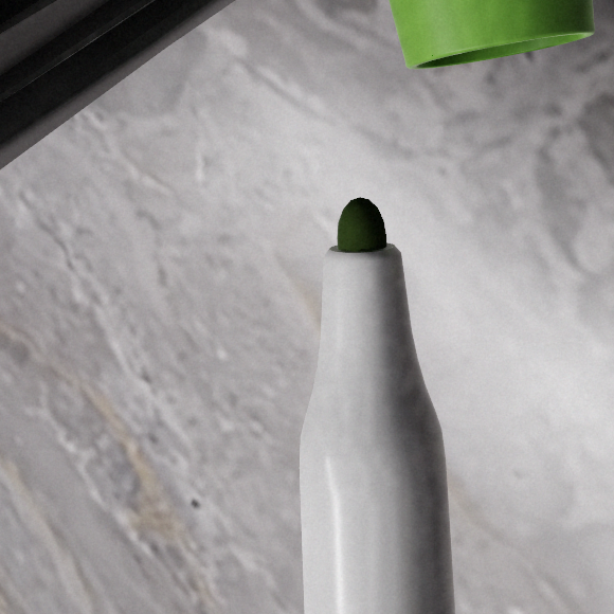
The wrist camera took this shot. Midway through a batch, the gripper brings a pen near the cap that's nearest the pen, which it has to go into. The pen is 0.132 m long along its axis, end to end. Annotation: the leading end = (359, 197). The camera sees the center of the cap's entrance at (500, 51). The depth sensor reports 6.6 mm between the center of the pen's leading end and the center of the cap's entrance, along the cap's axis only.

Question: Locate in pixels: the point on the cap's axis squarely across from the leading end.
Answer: (521, 166)
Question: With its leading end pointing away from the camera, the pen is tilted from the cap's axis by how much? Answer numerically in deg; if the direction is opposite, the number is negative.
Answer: -7
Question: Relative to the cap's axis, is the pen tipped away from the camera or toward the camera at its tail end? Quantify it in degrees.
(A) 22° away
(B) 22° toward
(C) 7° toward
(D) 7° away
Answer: D
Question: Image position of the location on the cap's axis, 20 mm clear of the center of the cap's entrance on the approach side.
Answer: (561, 394)
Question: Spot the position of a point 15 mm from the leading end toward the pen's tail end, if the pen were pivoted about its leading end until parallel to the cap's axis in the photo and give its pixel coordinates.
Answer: (411, 475)
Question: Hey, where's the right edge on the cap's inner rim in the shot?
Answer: (584, 35)
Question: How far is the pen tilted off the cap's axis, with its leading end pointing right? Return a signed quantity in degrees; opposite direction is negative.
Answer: 8
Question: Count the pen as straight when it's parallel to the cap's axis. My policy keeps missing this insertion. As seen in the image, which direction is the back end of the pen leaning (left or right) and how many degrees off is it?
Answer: Left, 8 degrees
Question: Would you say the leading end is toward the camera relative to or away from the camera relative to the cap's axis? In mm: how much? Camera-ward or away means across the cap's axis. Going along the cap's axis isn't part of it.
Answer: 8.1 mm toward
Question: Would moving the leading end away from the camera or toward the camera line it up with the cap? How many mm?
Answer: 8.1 mm away
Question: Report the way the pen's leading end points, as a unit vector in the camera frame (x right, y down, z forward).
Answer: [-0.04, -0.97, -0.22]
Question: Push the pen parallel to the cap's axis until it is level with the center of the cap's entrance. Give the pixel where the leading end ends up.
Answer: (336, 70)
